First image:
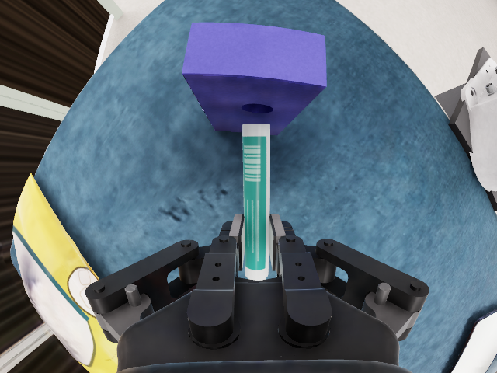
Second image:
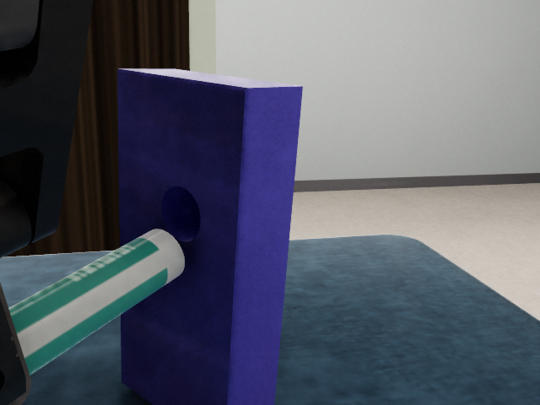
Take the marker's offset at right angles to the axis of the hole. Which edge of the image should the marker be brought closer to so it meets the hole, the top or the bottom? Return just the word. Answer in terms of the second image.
top
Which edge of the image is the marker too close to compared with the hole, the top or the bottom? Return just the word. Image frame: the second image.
bottom
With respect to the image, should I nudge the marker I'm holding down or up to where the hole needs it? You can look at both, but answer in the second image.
up
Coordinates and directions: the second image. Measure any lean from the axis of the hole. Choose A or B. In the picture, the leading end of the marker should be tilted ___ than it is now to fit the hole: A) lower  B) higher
A
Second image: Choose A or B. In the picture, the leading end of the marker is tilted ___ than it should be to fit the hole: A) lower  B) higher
B
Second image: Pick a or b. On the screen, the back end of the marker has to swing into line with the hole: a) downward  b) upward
b
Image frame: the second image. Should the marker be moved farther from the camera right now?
No
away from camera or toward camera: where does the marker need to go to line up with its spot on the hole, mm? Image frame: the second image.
toward camera, 5 mm
